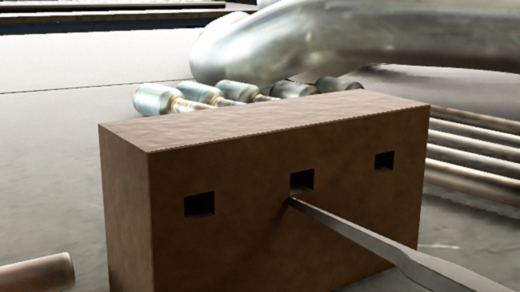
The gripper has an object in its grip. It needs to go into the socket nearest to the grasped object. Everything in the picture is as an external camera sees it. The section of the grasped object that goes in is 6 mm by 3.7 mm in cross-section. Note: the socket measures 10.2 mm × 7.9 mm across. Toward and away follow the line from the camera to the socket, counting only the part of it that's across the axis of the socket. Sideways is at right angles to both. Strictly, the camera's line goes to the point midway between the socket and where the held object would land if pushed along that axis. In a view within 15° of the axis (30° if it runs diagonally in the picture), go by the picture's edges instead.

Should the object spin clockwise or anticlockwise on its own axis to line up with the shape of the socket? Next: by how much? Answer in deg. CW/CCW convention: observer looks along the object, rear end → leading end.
21° anticlockwise

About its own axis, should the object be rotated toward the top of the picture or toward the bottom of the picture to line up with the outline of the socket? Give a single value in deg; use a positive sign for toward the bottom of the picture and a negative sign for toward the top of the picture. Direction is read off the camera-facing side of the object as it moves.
21

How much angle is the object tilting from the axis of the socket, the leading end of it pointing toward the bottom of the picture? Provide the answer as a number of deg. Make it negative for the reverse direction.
0

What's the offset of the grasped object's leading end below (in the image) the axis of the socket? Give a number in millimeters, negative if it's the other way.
7.3

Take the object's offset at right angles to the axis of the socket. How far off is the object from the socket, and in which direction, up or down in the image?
7.3 mm down

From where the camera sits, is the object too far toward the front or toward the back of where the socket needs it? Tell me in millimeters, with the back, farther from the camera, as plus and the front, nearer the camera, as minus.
-2.4 mm

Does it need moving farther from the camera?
Yes.
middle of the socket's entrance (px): (302, 181)
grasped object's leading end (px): (289, 200)
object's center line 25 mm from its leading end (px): (341, 225)
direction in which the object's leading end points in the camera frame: [-0.58, -0.23, 0.78]

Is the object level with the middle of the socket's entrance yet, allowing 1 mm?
yes
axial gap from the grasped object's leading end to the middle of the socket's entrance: 0.6 mm
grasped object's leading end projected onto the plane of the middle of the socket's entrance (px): (288, 199)
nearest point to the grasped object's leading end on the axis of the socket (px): (303, 182)
